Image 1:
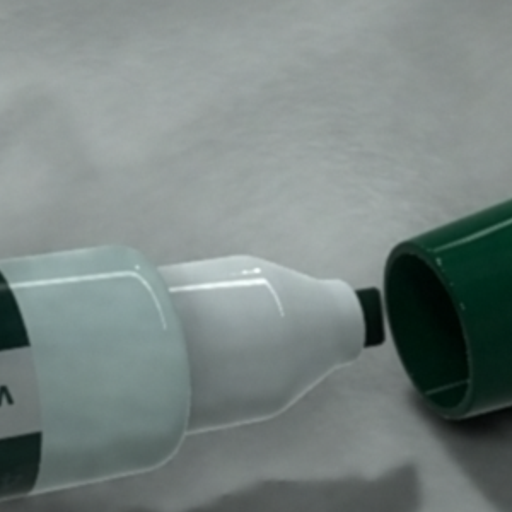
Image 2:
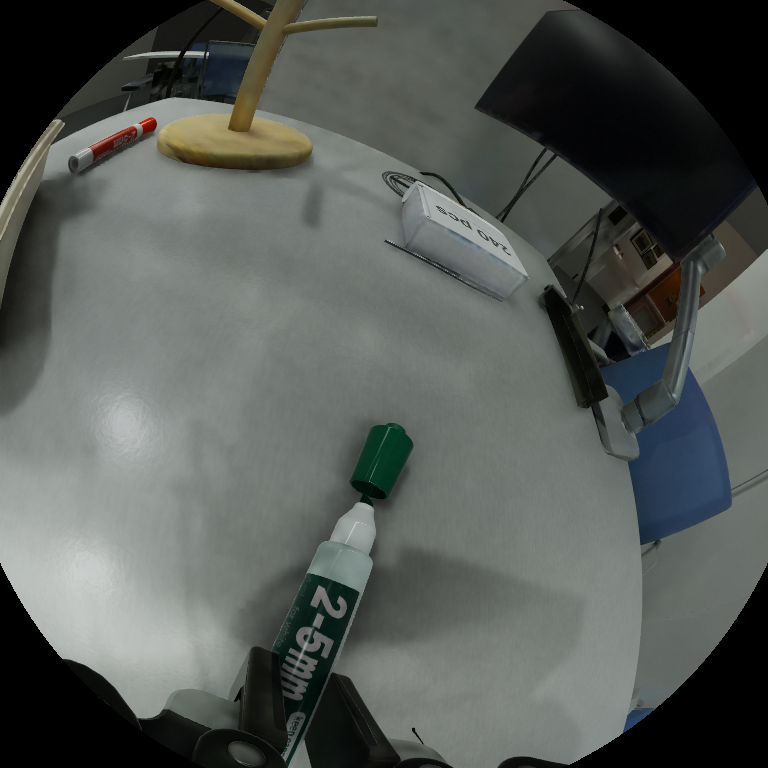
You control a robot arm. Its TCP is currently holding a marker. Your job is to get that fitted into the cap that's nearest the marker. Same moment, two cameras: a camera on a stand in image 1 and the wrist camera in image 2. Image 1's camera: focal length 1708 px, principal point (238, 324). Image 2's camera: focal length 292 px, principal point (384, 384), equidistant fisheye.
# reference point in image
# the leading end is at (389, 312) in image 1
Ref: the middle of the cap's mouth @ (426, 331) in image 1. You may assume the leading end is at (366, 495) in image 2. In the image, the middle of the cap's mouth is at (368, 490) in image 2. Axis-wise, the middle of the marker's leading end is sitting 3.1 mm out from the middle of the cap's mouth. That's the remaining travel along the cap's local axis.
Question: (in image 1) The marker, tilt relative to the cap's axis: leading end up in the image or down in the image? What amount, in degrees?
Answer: 7° down

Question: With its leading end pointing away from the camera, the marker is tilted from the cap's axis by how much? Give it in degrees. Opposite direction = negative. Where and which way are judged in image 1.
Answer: 6

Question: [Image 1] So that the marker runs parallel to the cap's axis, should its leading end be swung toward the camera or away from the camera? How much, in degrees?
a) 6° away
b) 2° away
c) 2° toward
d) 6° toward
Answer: d

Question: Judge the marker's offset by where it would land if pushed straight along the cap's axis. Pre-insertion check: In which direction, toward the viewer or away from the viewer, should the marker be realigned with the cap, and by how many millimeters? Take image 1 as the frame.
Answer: Away from the viewer, 1.1 mm

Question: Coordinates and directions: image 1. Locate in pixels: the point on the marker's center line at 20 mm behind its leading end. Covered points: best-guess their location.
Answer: (165, 350)

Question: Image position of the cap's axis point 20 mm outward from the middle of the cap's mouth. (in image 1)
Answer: (206, 403)

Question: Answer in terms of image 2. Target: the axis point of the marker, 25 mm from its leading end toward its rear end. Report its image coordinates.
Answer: (340, 560)

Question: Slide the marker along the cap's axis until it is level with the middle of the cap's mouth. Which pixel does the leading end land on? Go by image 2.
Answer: (369, 487)

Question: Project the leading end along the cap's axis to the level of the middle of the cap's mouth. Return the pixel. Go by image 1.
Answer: (422, 301)
